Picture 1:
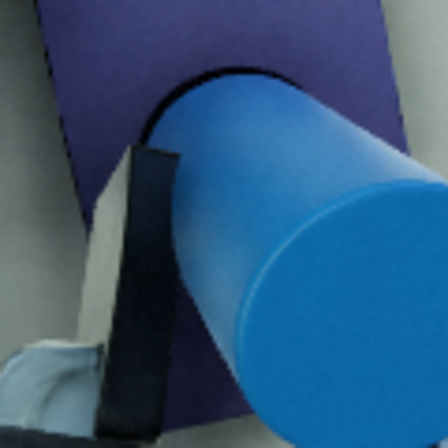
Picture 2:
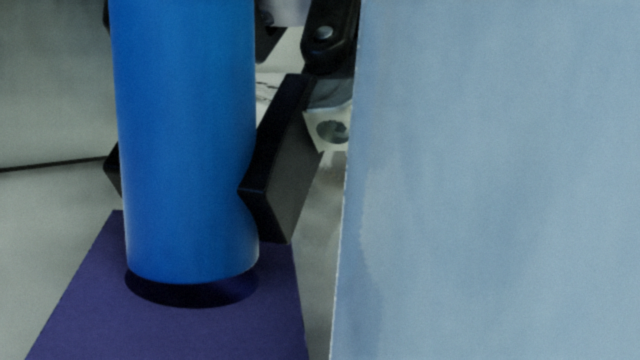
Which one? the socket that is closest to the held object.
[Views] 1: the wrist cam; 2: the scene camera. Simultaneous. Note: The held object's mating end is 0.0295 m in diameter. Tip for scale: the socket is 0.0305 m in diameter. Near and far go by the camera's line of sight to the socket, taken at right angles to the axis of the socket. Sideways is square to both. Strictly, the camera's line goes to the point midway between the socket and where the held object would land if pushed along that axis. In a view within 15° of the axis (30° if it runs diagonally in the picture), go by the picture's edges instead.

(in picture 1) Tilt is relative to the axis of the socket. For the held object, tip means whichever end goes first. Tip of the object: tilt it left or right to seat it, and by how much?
Right by 5°
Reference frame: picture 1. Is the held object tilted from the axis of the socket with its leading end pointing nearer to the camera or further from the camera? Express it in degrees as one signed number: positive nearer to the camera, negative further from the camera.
3
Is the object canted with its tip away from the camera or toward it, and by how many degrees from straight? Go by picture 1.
Tip toward the camera, 3°
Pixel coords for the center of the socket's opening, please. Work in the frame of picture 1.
(238, 165)
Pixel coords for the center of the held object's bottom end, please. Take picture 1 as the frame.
(241, 171)
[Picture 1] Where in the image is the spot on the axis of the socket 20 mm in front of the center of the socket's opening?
(257, 203)
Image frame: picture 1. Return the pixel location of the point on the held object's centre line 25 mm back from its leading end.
(288, 224)
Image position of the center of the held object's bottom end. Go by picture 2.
(194, 259)
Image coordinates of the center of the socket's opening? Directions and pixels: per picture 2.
(193, 277)
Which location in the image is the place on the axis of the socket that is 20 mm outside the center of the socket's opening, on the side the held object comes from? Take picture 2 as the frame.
(198, 195)
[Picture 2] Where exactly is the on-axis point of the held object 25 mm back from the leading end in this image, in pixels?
(189, 152)
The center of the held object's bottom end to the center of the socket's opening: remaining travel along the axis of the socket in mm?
4.7 mm
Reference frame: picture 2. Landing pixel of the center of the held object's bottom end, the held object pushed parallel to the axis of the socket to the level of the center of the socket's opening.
(192, 278)
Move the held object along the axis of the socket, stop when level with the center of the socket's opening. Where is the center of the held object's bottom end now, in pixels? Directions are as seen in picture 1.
(237, 163)
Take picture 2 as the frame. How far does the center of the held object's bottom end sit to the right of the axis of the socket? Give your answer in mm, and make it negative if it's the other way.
0.0
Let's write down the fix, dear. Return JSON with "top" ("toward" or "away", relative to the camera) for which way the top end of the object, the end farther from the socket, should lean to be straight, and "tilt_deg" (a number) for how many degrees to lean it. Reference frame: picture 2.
{"top": "toward", "tilt_deg": 2}
